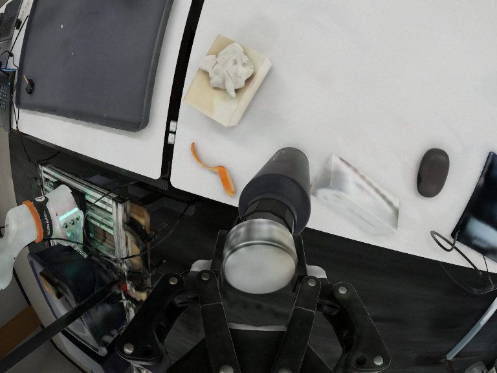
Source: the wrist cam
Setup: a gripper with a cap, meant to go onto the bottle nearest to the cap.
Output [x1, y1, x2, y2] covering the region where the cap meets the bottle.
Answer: [210, 200, 310, 300]
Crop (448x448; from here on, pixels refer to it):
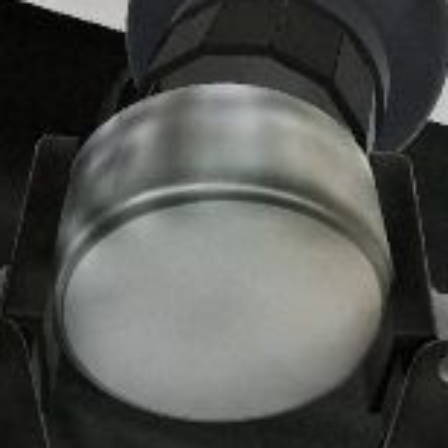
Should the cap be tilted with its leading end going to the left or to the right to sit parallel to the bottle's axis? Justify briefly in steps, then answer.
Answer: Leading end at (219, 214)
20 mm back along its center line: (222, 301)
If it were straight, that would be at (190, 285)
The difference has a component of 35.0 px to the right
At about 6.97 px/mm, that's 35.0 / 6.97 = 5.0 mm
Its back end leans asin(5.0 / 20) = 14° that way, so its leading end points to the left
Answer: right
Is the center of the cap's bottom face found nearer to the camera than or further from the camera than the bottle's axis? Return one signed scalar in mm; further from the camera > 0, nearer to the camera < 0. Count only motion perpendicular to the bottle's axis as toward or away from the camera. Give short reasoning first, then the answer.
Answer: Leading end at (219, 214), bottle at (240, 161)
Gap along the axis ≈ 14.0 mm
Pushed straight on, it lands at (236, 172)
Its miss has a component of 11.1 px further from the camera
Scale that way ≈ 5.02 px/mm
Offset = 11.1 / 5.02 = 2.2 mm
Answer: 2.2
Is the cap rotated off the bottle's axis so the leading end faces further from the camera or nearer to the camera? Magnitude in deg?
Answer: 3° nearer
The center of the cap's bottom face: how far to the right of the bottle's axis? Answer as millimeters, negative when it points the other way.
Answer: 0.0
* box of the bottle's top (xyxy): [117, 44, 368, 266]
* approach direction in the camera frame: [0.24, -0.28, 0.93]
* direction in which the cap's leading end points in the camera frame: [0.02, -0.41, 0.91]
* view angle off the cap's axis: 39°
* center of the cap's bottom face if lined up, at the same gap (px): (224, 203)
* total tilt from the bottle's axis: 15°
